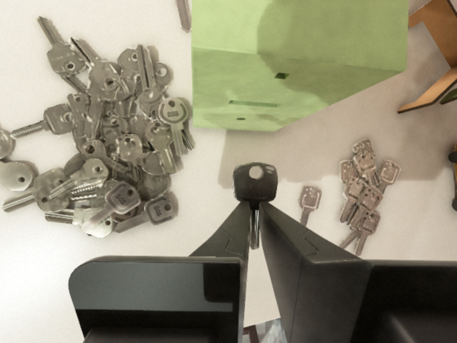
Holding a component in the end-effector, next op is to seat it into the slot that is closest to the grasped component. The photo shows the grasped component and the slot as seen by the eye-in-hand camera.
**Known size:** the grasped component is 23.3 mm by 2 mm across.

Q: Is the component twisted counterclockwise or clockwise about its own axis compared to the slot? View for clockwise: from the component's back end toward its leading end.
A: Counterclockwise
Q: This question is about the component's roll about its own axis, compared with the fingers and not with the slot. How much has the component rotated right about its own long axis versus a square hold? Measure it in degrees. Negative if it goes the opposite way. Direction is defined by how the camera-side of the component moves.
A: 1
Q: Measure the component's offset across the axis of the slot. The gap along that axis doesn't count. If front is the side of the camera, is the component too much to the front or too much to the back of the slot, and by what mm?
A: Too much to the front, 3 mm.
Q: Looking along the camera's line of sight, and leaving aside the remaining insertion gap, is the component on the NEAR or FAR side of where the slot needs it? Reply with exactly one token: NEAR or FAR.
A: NEAR
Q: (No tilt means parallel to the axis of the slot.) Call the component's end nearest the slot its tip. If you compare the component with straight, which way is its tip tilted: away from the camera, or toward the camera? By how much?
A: Toward the camera, 6 degrees
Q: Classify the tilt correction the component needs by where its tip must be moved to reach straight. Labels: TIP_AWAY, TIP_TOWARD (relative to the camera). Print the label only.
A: TIP_AWAY
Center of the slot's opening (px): (255, 104)
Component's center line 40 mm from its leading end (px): (253, 237)
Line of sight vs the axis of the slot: 73 deg
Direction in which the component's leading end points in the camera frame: [0.01, -0.99, -0.11]
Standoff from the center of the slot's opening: 30 mm
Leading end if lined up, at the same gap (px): (253, 162)
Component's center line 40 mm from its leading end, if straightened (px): (253, 239)
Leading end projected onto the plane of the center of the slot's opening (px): (257, 102)
